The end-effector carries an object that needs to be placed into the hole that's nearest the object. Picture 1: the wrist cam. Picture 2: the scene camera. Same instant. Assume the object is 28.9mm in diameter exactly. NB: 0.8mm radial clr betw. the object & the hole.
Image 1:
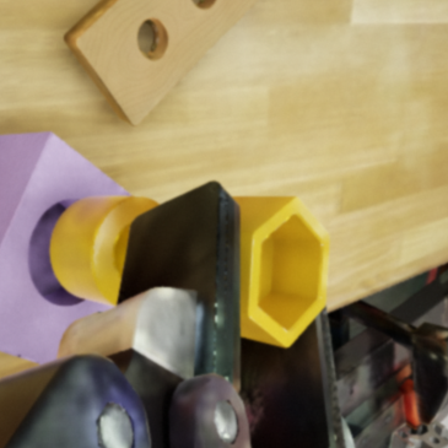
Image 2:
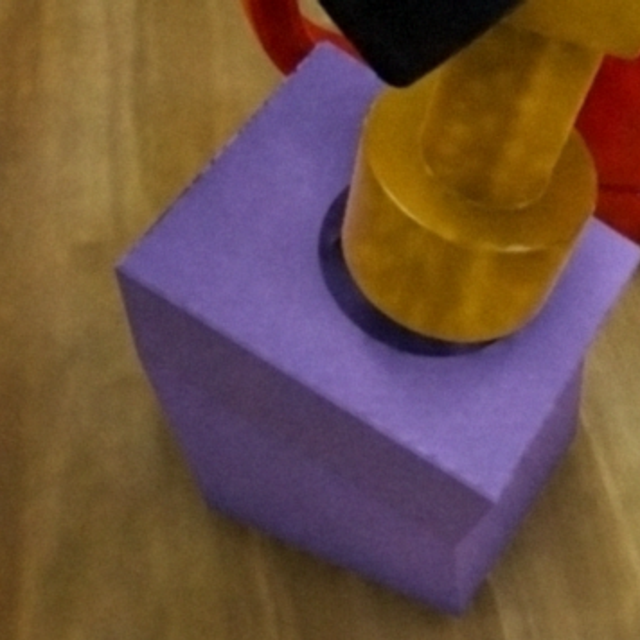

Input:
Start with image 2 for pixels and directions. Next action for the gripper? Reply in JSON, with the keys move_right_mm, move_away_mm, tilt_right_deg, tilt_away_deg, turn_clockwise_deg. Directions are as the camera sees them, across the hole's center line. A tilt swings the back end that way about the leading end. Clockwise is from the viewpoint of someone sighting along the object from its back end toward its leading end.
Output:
{"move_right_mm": -2.4, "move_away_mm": 2.0, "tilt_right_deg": 1, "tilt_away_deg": -9, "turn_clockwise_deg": 0}
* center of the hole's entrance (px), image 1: (72, 252)
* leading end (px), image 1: (94, 247)
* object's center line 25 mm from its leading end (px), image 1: (152, 255)
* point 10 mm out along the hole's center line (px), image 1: (97, 256)
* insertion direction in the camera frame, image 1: [-0.79, -0.08, 0.61]
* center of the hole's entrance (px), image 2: (429, 257)
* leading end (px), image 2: (449, 254)
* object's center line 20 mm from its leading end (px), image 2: (485, 153)
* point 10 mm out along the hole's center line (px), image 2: (442, 222)
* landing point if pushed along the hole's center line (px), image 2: (441, 275)
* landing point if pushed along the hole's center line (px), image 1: (79, 245)
